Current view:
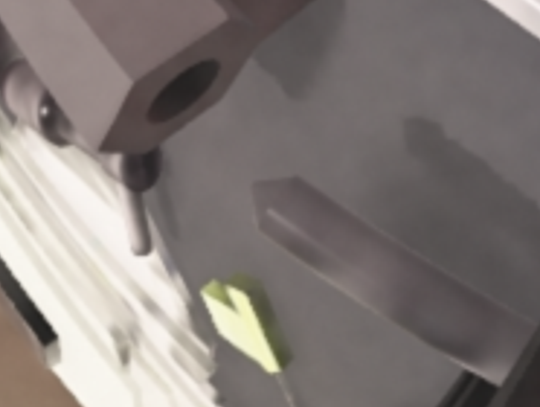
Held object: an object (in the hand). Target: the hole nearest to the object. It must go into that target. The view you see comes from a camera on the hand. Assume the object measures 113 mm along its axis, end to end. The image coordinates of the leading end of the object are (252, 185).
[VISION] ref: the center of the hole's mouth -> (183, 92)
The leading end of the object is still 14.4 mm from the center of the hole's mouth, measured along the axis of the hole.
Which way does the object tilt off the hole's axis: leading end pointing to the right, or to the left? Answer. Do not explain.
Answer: Left

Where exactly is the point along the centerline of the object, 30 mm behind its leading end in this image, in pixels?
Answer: (482, 335)

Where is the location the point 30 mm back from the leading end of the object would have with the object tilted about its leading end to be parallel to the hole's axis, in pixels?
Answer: (449, 378)

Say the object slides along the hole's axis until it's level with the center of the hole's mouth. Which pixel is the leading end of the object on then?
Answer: (169, 91)

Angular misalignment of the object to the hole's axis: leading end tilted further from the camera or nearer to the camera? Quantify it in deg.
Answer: Nearer, 2 degrees
